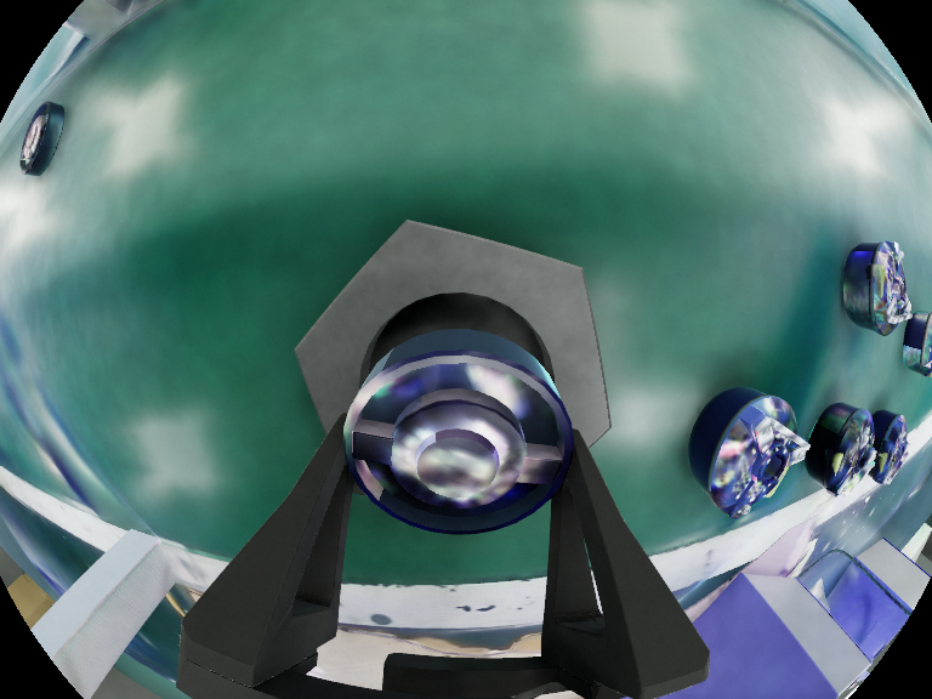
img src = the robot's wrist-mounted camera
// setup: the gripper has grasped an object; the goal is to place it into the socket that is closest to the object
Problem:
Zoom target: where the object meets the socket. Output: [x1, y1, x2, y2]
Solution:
[260, 210, 680, 630]
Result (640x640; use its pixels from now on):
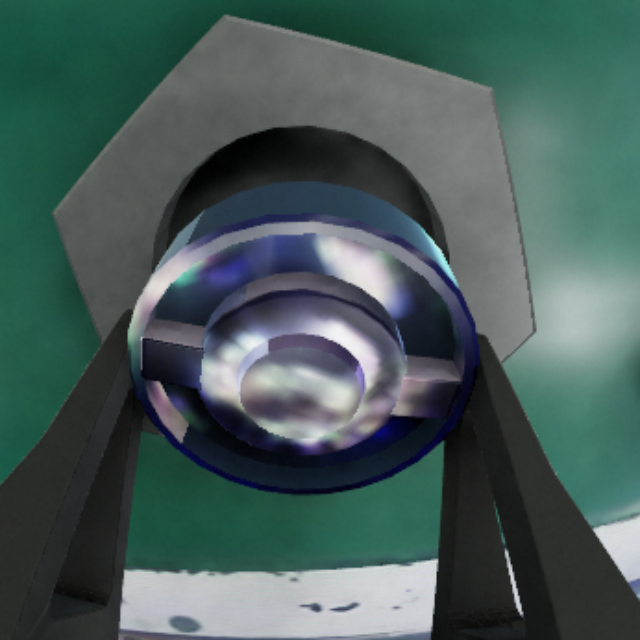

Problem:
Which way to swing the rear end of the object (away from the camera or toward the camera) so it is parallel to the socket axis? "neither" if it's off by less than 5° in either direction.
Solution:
toward

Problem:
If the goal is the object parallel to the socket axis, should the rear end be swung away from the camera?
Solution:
no

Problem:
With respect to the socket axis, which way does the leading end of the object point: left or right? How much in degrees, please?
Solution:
right, 1°

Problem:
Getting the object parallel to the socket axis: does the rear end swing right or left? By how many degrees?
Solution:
right, 1°

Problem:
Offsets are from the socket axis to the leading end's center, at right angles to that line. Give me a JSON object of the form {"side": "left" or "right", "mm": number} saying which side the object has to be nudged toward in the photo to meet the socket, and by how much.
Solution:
{"side": "left", "mm": 1}

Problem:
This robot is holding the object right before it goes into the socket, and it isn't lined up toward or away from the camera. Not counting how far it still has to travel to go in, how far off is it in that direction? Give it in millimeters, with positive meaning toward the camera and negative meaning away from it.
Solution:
-7 mm

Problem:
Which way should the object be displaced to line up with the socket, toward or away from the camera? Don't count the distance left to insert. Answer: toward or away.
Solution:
toward
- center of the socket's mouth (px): [300, 279]
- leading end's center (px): [304, 327]
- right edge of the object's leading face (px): [455, 328]
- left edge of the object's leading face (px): [153, 320]
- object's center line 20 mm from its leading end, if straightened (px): [303, 373]
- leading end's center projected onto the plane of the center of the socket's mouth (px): [304, 309]
